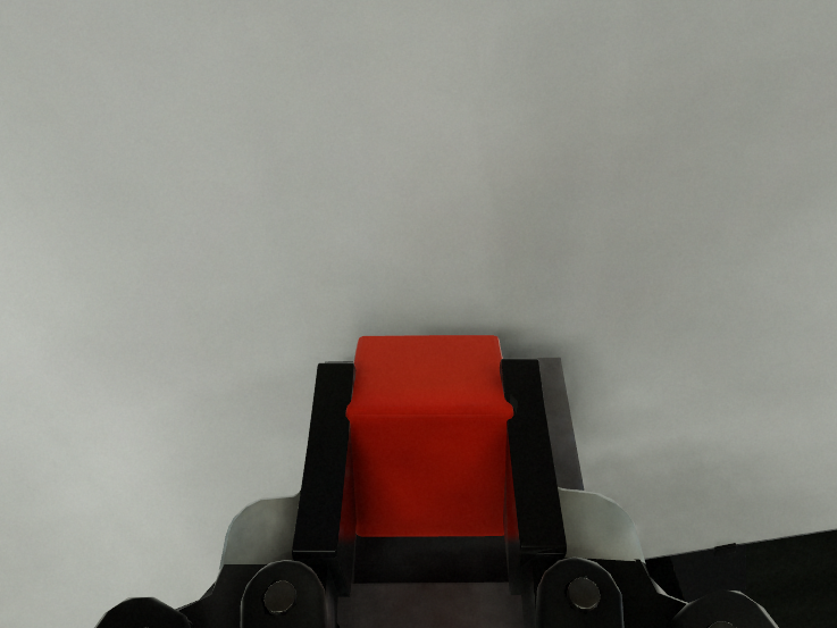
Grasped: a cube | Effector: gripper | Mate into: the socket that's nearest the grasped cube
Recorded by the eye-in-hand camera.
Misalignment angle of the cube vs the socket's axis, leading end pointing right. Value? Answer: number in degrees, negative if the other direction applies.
-1

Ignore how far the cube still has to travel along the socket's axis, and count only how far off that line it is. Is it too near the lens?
Yes

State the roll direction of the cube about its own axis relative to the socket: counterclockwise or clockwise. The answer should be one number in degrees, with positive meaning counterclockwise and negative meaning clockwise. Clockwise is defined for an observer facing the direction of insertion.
0

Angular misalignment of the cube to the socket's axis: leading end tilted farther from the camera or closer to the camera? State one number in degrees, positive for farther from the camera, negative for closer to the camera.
-23

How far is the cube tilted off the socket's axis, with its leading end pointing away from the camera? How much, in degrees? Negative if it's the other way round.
-23

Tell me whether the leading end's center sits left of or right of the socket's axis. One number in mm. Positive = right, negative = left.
0.3

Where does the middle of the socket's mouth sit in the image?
(429, 501)

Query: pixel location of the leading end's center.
(430, 489)

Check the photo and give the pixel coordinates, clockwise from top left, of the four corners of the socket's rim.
(353, 433), (504, 431), (519, 582), (341, 583)

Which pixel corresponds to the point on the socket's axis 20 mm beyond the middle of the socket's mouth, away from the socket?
(427, 456)

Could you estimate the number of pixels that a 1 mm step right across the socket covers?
4.5

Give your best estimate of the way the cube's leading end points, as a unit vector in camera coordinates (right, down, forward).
[0.02, 0.90, 0.43]

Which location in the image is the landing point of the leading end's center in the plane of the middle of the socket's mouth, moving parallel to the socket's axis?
(431, 504)

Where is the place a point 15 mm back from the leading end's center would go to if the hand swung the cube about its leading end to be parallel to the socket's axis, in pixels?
(429, 453)
